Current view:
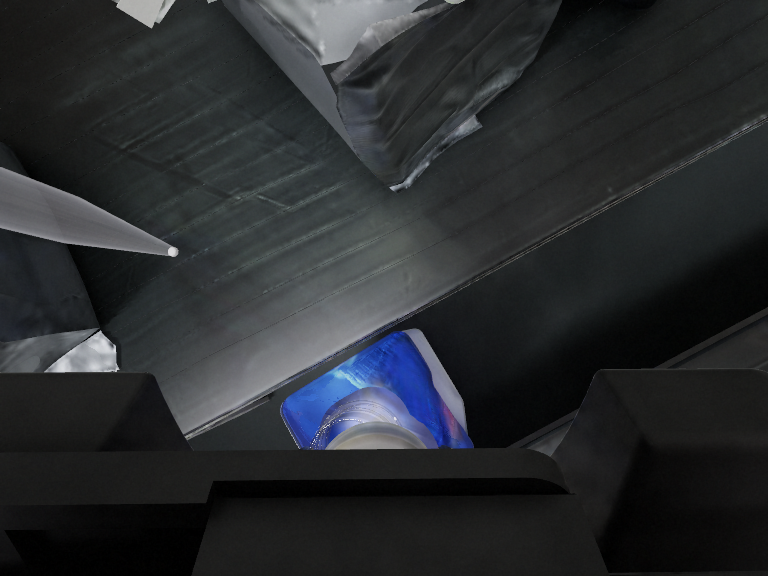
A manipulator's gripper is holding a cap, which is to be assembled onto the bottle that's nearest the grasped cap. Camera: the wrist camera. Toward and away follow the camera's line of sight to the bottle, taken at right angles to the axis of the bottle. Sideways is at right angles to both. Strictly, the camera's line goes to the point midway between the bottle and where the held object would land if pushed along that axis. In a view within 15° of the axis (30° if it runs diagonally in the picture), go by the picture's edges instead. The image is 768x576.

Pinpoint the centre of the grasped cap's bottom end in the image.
(376, 485)
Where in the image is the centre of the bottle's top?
(348, 460)
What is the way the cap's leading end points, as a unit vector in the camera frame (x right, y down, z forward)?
[-0.02, 0.14, 0.99]
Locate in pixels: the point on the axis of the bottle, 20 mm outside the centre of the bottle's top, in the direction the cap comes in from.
(336, 476)
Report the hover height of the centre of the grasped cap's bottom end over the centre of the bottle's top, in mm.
29.5 mm
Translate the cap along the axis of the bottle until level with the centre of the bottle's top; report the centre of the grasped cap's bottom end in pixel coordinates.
(387, 460)
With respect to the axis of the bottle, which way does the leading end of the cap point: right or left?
left
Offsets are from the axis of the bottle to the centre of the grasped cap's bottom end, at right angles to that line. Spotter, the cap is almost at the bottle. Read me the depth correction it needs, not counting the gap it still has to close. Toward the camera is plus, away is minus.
-8.2 mm
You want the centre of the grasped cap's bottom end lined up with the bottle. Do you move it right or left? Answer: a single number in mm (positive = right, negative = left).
-12.8
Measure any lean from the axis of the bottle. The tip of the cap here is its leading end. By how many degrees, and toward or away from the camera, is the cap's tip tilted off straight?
8 degrees, away from the camera.
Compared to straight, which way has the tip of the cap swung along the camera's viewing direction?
Away from the camera
